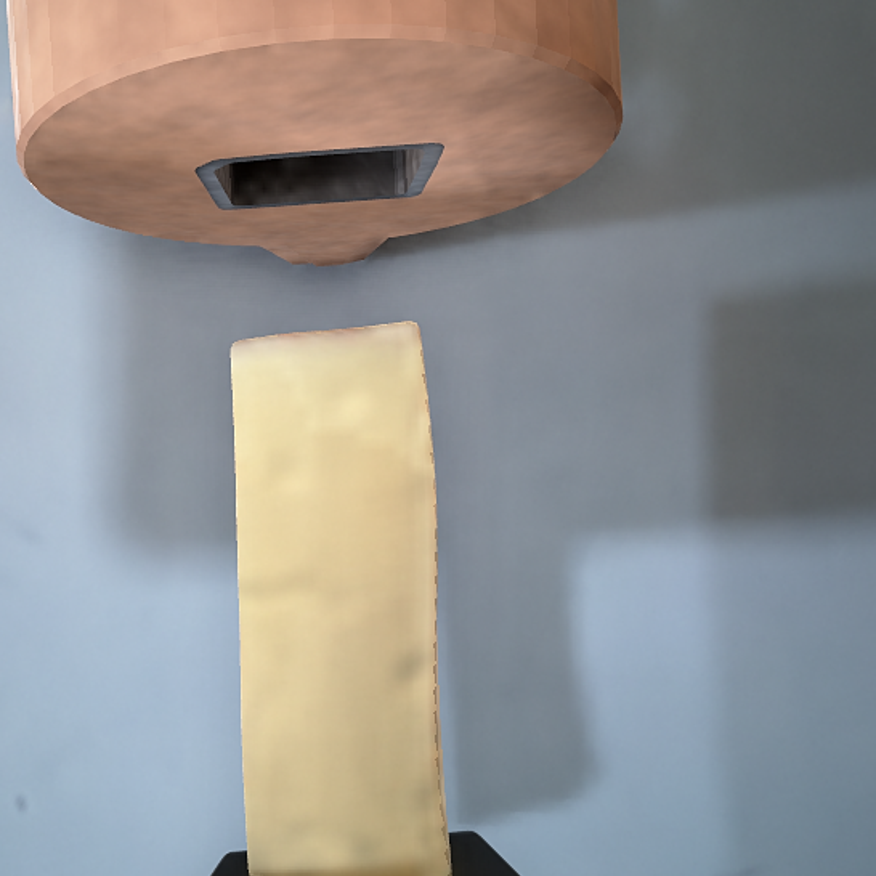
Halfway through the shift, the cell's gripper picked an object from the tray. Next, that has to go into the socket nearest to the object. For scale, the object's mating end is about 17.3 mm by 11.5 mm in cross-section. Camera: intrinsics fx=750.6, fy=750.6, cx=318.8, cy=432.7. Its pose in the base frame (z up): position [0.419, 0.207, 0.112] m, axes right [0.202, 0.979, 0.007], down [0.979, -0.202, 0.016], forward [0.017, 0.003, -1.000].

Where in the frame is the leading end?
(329, 329)
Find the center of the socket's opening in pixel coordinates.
(319, 179)
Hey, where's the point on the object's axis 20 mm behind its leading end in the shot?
(346, 556)
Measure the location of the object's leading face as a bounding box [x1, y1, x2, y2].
[223, 311, 422, 343]
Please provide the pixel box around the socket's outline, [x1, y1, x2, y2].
[214, 149, 422, 205]
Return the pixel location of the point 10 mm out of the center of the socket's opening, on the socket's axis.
(325, 279)
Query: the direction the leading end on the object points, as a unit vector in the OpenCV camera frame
[-0.07, -1.00, -0.01]
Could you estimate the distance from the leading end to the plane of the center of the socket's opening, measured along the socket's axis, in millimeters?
16.2
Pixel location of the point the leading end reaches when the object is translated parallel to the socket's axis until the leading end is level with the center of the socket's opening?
(318, 142)
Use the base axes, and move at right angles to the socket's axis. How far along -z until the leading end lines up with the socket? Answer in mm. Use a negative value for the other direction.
+10.1
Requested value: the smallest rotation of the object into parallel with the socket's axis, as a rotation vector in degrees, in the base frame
[0, 0, -1]
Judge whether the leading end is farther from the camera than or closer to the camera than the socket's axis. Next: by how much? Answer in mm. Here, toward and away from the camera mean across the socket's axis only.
10.1 mm closer
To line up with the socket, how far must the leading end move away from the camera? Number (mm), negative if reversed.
+10.1
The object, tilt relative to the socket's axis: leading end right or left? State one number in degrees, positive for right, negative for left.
-1
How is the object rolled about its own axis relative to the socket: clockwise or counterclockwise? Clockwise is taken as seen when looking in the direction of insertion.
counterclockwise
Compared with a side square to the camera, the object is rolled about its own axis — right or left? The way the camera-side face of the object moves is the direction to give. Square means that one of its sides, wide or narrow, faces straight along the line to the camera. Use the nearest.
left
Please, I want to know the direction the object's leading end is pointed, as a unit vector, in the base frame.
[-0.99, 0.13, 0.00]
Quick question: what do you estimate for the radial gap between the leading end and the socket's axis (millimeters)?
10.1
